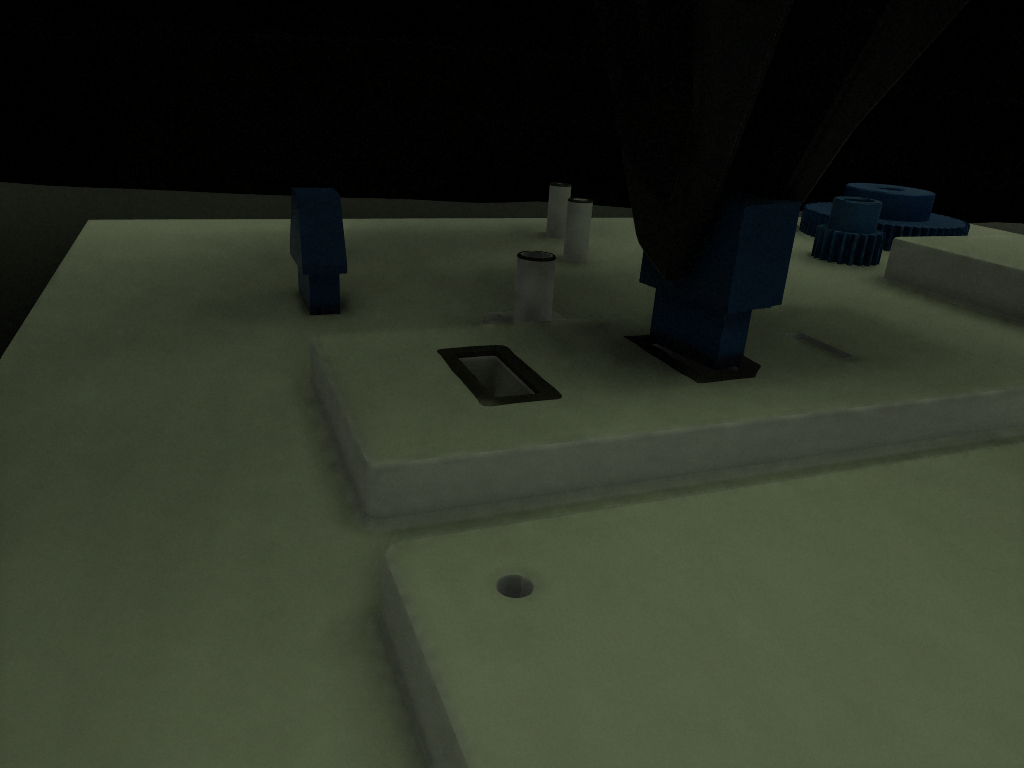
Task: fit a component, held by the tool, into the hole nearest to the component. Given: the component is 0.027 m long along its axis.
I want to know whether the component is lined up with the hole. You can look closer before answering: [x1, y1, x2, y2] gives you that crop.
[480, 130, 750, 400]
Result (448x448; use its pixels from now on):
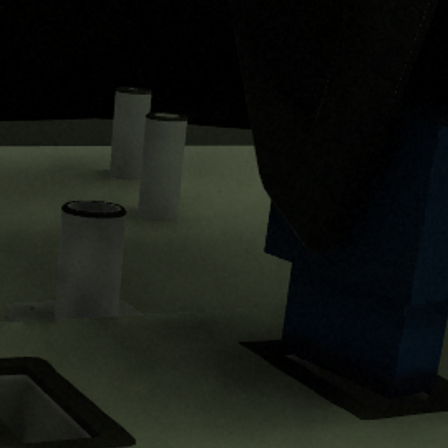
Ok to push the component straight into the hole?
Yes. It's lined up and straight, so slide it straight in.
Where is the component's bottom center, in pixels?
[361, 367]
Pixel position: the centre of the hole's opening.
[359, 372]
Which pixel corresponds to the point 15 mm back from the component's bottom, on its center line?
[382, 225]
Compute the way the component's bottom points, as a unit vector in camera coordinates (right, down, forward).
[-0.05, 0.93, 0.37]
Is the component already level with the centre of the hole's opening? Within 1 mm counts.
yes
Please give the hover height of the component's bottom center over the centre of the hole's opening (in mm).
0
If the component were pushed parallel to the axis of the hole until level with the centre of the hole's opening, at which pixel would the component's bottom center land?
[360, 371]
